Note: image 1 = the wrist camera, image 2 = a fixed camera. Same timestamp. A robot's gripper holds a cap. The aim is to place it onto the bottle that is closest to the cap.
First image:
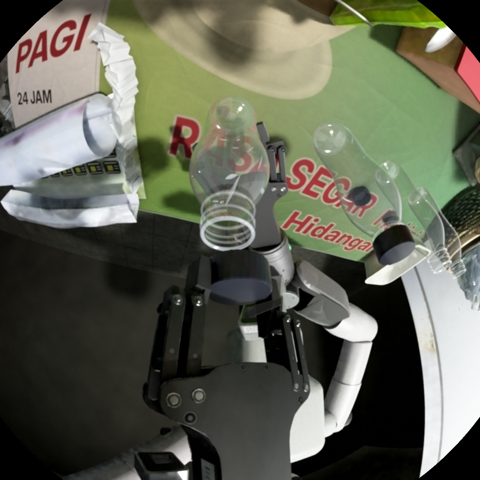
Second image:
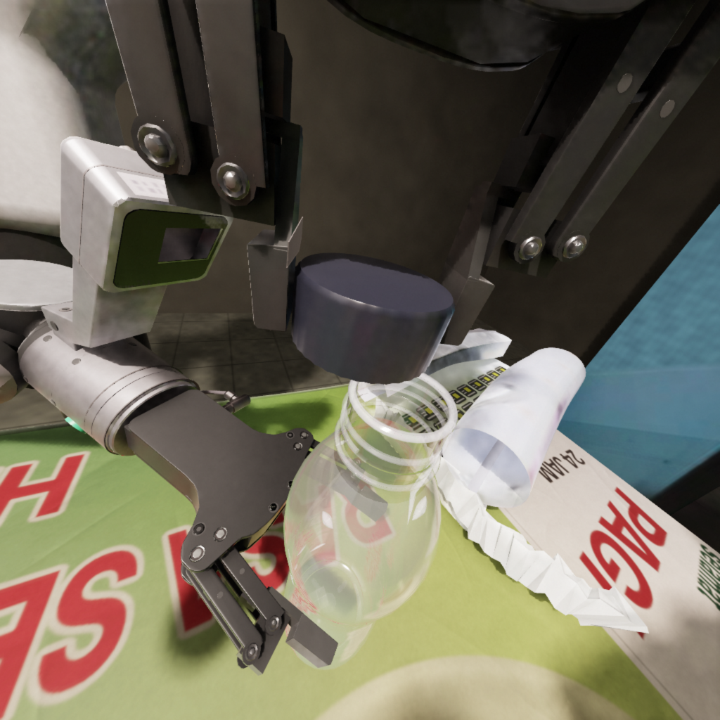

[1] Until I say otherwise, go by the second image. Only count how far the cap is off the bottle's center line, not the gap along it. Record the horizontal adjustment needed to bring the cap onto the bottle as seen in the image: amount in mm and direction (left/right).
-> 16.2 mm right
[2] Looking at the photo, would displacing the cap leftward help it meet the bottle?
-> No
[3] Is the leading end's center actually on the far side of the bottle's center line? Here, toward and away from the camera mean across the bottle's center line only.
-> Yes
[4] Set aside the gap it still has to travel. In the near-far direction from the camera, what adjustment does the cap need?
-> Move it nearer the camera.
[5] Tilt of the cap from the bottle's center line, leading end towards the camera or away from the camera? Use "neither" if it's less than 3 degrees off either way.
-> neither
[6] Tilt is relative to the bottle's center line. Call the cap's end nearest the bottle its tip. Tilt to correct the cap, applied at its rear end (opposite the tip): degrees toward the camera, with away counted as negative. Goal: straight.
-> -2°
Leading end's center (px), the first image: (237, 268)
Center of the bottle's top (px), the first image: (227, 236)
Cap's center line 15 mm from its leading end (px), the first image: (237, 289)
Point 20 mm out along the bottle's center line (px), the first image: (226, 266)
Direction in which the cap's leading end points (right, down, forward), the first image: [-0.03, -0.78, 0.63]
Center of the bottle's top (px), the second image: (404, 393)
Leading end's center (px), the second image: (363, 337)
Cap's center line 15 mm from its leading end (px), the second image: (375, 287)
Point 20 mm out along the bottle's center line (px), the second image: (425, 335)
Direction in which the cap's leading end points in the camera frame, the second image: [-0.21, 0.80, 0.57]
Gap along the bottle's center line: 13.0 mm
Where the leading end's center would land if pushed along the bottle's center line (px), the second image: (355, 373)
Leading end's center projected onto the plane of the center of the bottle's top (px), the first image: (237, 250)
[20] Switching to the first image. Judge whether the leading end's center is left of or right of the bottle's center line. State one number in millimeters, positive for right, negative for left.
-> +6.4
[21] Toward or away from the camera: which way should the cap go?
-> Toward the camera
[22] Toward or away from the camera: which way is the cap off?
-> Away from the camera
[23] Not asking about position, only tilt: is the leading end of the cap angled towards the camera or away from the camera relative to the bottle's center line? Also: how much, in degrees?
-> Away, 3 degrees
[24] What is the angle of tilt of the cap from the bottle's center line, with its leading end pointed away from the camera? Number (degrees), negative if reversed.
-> +3
